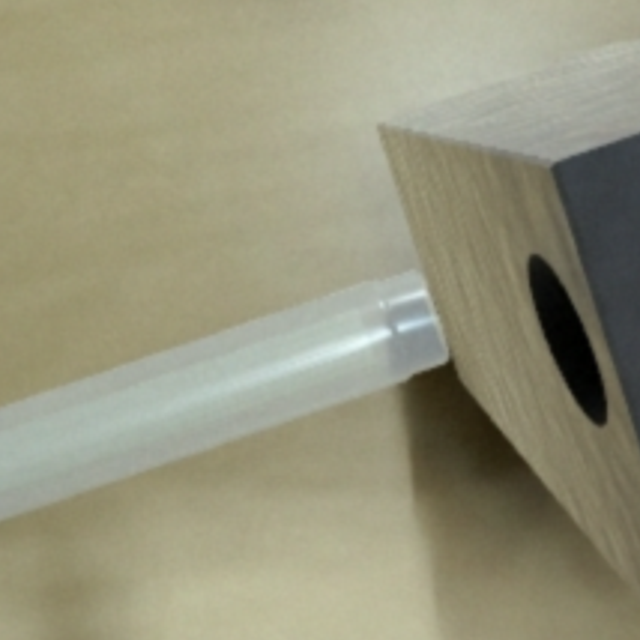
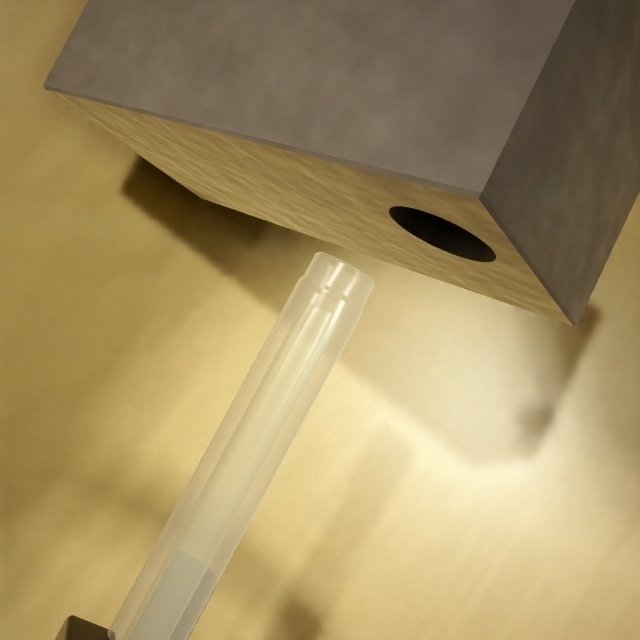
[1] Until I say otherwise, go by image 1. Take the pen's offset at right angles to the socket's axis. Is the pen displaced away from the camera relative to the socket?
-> Yes
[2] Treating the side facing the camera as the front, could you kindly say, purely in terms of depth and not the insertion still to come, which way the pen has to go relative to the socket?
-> Toward the front
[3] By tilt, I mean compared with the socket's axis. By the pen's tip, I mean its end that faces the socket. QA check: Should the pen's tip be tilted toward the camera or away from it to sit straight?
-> The tip should be tilted 2° away from the camera.
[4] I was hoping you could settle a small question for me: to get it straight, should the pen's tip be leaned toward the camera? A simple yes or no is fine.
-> No
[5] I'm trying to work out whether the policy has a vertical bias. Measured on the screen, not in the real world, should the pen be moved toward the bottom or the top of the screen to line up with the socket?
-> Bottom
